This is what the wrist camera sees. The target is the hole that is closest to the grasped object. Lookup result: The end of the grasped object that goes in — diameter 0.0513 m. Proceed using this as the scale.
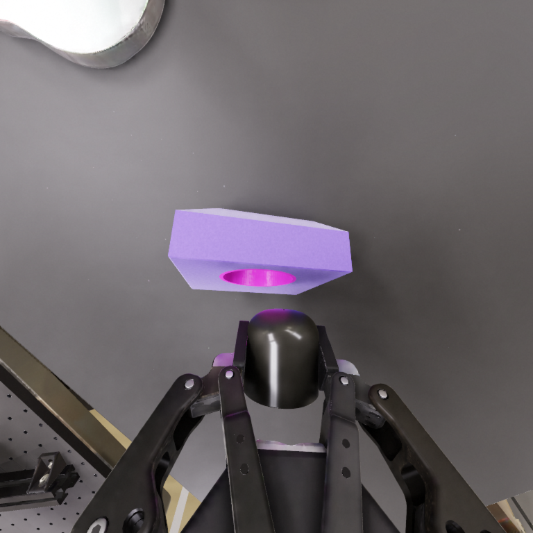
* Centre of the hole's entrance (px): (258, 279)
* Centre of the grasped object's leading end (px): (283, 309)
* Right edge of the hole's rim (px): (292, 279)
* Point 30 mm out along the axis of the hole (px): (256, 320)
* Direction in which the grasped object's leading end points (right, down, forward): [0.05, -0.99, 0.09]
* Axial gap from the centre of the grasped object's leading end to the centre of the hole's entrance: 22.4 mm
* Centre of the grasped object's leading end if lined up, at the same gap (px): (257, 309)
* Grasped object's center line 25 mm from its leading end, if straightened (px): (283, 346)
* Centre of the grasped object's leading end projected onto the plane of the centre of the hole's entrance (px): (283, 279)
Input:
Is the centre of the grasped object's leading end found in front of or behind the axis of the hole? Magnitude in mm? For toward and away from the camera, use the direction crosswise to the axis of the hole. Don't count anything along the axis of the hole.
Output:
Unclear from this view: somewhere between 12.0 mm in front and 2.0 mm behind. I'd look again from closer, or from another side.
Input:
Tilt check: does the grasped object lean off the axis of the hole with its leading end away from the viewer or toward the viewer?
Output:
Toward
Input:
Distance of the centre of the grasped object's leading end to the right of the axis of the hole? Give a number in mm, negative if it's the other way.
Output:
+18.9
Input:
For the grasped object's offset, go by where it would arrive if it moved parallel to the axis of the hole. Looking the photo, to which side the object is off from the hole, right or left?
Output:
Right
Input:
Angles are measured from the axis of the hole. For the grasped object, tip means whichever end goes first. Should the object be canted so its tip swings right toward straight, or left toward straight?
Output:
Left
